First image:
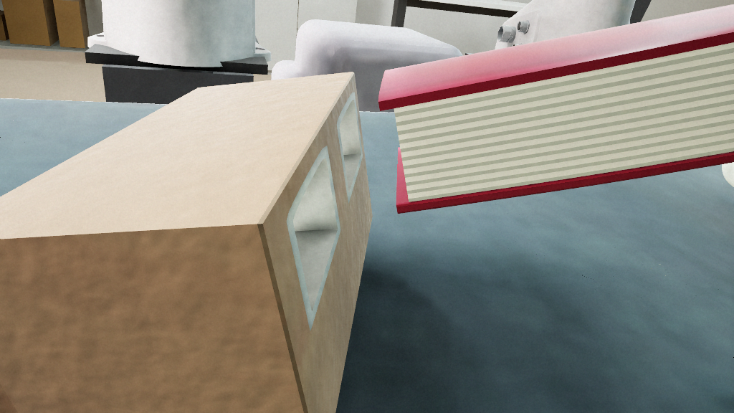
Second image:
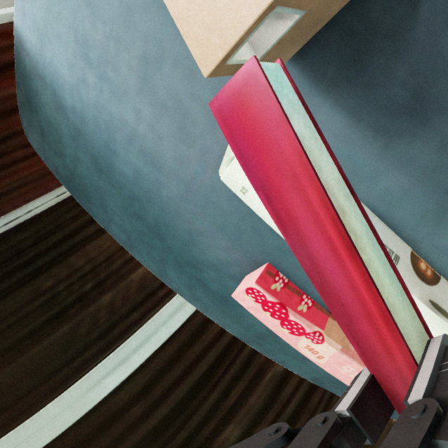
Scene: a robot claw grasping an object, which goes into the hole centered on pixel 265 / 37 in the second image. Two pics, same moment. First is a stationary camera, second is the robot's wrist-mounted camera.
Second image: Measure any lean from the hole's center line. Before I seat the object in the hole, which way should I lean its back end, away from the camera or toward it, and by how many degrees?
Away from the camera, by 5 degrees.

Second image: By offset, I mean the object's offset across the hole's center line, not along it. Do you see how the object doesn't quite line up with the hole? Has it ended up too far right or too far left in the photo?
It's ended up too far left.

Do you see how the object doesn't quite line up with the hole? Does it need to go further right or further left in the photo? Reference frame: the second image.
It needs to go further right.

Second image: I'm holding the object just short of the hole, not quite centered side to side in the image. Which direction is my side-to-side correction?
Rightward.

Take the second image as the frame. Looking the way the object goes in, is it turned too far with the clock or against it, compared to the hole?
With it

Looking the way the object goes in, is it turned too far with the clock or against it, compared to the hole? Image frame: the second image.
With it

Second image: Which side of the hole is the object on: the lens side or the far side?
the lens side
